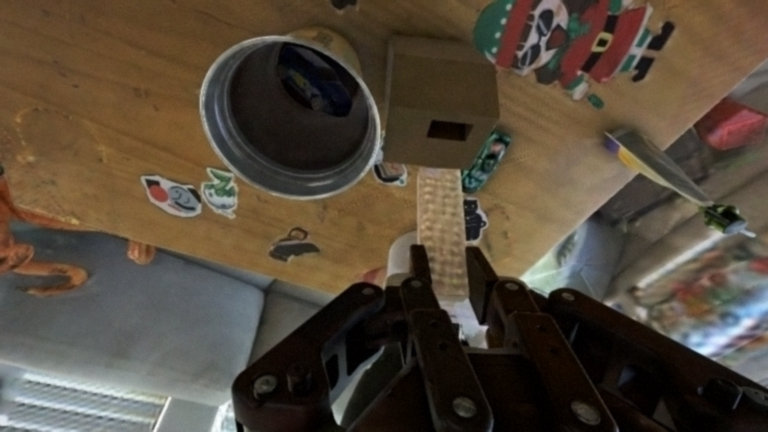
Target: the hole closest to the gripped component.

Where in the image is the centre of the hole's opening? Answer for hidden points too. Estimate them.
(449, 131)
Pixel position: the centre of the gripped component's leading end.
(437, 175)
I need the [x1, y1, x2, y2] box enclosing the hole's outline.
[426, 119, 474, 141]
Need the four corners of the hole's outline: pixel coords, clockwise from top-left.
(431, 119), (474, 124), (465, 141), (426, 137)
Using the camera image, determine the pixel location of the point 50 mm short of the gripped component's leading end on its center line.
(441, 252)
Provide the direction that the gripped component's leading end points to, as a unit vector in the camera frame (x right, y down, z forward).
[0.04, -0.89, 0.45]
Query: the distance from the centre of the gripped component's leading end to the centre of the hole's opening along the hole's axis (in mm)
32.8 mm
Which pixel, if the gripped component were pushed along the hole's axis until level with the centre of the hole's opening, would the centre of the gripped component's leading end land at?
(438, 132)
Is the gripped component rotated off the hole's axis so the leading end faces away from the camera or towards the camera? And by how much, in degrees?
Away, 1°
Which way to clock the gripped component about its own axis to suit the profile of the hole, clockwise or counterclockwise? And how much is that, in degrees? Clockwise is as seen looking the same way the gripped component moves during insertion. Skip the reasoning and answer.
Clockwise, 5°
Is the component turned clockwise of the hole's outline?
No.
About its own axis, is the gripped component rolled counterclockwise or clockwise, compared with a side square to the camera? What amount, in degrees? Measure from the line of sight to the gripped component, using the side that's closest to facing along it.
Clockwise, 9°
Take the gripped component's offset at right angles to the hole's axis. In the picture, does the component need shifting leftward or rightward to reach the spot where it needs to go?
It needs shifting rightward.
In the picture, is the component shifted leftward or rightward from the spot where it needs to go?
It's shifted leftward.
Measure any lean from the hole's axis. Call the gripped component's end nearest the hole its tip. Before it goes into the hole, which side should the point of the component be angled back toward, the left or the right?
It should be angled back toward the right.
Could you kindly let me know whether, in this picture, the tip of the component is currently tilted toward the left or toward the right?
The tip is tilted toward the left.
